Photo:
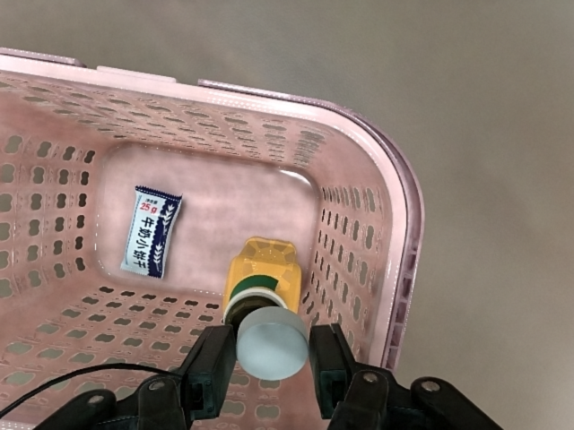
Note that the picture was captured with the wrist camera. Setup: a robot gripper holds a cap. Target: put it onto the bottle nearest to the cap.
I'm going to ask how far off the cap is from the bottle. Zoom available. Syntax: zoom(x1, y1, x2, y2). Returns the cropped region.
zoom(180, 280, 330, 430)
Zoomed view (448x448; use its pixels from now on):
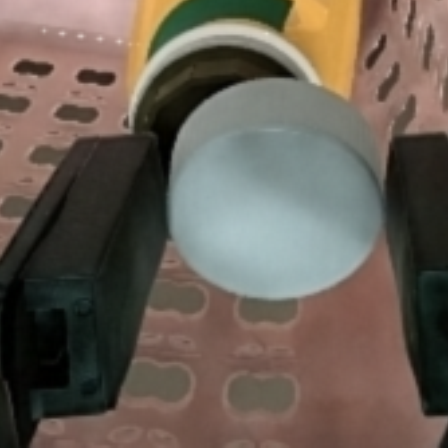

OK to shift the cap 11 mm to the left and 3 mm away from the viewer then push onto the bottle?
No. Swing the cap's rear end 3 deg to the left and 13 deg toward the viewer, pivoting on its leading end. Then make that move, and guide it straight on.
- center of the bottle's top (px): (221, 156)
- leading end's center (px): (277, 165)
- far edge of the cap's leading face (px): (263, 247)
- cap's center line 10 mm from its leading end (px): (275, 206)
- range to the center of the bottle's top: 18.1 cm
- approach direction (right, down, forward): [-0.01, -0.09, 1.00]
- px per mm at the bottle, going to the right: 5.2
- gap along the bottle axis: 6 mm
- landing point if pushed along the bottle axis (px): (278, 150)
